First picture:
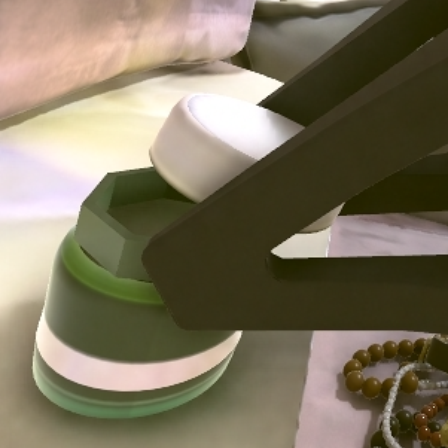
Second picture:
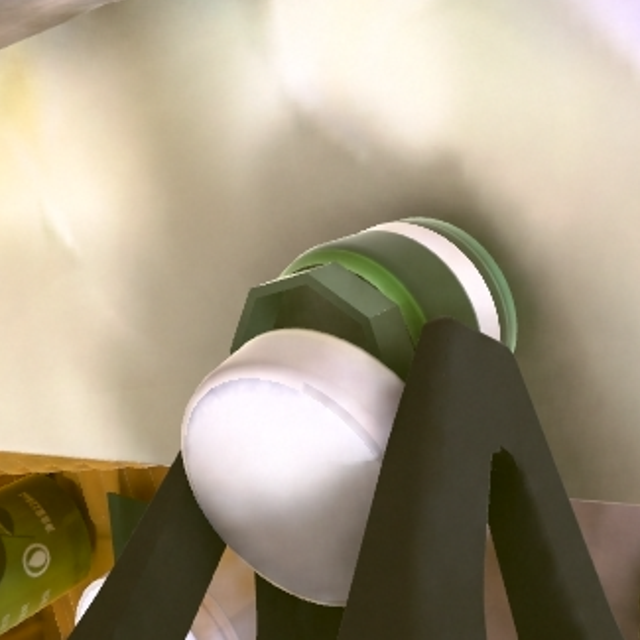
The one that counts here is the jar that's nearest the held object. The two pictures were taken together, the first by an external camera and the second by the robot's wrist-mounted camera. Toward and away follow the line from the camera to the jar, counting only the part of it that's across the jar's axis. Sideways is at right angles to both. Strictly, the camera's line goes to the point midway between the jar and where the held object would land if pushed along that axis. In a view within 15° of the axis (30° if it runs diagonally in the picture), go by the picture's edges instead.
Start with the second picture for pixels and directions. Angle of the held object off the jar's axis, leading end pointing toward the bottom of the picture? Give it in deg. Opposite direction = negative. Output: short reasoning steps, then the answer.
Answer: Leading end at (330, 447)
10 mm back along its center line: (284, 494)
If it were straight, that would be at (275, 479)
The difference has a component of 16.5 px toward the bottom of the picture
At about 9.12 px/mm, that's 16.5 / 9.12 = 1.8 mm
Its tail end leans asin(1.8 / 10) = 10° that way, so its leading end points toward the top of the picture
Answer: -10

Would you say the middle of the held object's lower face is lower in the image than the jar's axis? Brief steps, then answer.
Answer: Leading end at (330, 447), jar at (307, 374)
Gap along the axis ≈ 3.7 mm
Pushed straight on, it lands at (349, 435)
Its miss has a component of 73.7 px toward the bottom of the picture
Scale that way ≈ 8.17 px/mm
Offset = 73.7 / 8.17 = 9.0 mm
Answer: yes

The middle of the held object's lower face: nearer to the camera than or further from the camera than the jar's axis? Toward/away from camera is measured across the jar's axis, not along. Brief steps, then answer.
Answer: The second picture: leading end at (330, 447), jar at (307, 374)
The first picture: leading end at (250, 182), jar at (187, 202)
Let g be the gap along the axis, d the offset away from the second picture's camera, and s the offset downward in the second picture
s ≈ 9.0 mm
In the second picture it looks 1.2 mm out along the axis: 0.7 g + 0.71 d - 0.04 s = 1.2
In the first picture it looks 4.8 mm out along the axis: 0.87 g - 0.48 d + 0.09 s = 4.8
Solving: g = 3.8 mm, d = -1.5 mm
Answer: nearer

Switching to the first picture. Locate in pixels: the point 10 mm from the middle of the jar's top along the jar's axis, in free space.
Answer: (202, 147)

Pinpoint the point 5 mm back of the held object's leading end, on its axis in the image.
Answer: (263, 158)

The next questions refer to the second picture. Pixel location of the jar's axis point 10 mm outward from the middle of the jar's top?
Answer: (253, 401)

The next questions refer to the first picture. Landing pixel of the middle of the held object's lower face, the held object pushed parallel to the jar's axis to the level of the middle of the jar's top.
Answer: (244, 201)
